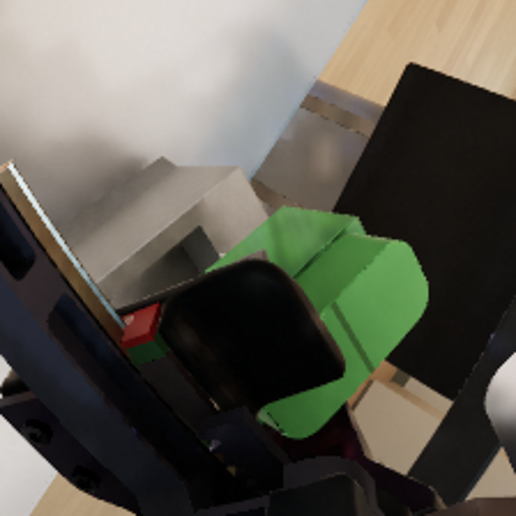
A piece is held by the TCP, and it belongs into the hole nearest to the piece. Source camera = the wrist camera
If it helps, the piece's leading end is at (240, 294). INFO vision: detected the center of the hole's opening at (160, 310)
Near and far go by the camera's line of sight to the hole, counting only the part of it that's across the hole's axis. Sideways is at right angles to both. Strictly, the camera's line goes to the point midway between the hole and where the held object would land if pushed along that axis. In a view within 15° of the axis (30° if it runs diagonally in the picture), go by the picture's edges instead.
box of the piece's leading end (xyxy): [145, 204, 320, 384]
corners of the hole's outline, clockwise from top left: (68, 332), (200, 224), (240, 288), (121, 396)
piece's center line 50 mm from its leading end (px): (336, 333)
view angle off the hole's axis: 29 degrees
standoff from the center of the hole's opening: 2.59 cm
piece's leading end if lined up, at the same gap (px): (196, 327)
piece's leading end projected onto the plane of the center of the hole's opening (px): (201, 282)
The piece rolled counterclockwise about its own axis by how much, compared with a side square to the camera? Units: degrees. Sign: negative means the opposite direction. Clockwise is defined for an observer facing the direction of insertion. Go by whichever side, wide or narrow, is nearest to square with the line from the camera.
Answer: -29
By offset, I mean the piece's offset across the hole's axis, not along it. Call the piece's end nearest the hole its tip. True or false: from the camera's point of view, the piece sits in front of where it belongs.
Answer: False
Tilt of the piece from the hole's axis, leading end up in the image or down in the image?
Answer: up
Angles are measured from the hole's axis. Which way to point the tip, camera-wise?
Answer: Toward the camera.
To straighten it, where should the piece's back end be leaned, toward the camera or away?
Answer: It should be leaned away from the camera.
